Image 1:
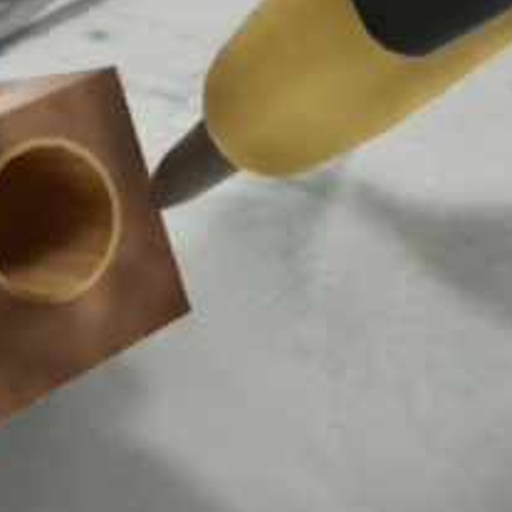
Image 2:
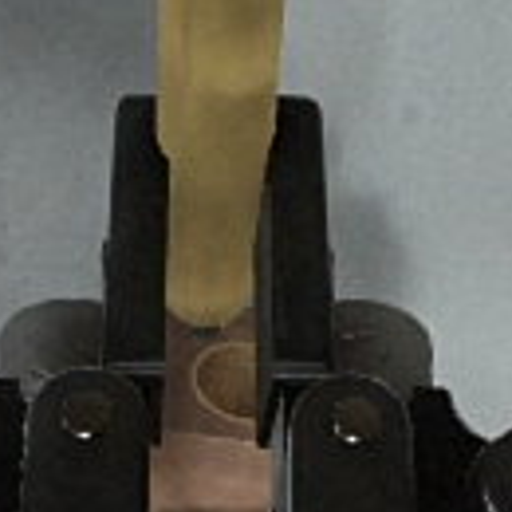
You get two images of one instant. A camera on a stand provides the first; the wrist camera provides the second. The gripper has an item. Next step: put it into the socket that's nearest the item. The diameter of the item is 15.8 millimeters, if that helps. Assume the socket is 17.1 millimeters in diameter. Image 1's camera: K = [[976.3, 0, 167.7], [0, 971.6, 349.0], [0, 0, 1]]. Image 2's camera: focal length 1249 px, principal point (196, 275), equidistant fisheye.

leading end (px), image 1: (157, 195)
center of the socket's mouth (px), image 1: (50, 221)
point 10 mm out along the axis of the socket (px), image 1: (96, 226)
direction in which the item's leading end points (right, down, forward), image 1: [-0.51, 0.27, 0.82]
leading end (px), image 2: (203, 334)
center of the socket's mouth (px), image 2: (246, 381)
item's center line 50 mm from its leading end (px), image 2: (211, 186)
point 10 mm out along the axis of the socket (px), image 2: (257, 339)
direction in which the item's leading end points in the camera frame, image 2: [-0.01, 0.42, 0.91]
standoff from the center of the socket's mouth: 9.6 mm
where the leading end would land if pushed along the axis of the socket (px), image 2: (194, 375)
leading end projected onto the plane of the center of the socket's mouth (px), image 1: (111, 192)
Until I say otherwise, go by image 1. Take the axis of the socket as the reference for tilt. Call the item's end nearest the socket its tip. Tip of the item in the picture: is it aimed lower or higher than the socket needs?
lower
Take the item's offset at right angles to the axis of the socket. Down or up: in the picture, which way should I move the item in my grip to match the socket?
down
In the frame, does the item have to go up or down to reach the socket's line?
It has to go down in the frame.
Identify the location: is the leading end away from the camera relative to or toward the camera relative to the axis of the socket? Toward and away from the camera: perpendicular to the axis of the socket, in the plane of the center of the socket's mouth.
away
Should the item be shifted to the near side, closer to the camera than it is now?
Yes
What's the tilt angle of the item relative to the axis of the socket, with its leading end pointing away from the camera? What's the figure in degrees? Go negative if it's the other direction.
4
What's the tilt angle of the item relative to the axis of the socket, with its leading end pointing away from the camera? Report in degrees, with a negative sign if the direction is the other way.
4
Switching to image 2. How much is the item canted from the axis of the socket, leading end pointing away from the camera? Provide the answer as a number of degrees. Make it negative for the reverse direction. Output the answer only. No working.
25
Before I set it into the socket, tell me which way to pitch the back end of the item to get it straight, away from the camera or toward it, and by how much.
Away from the camera by 25°
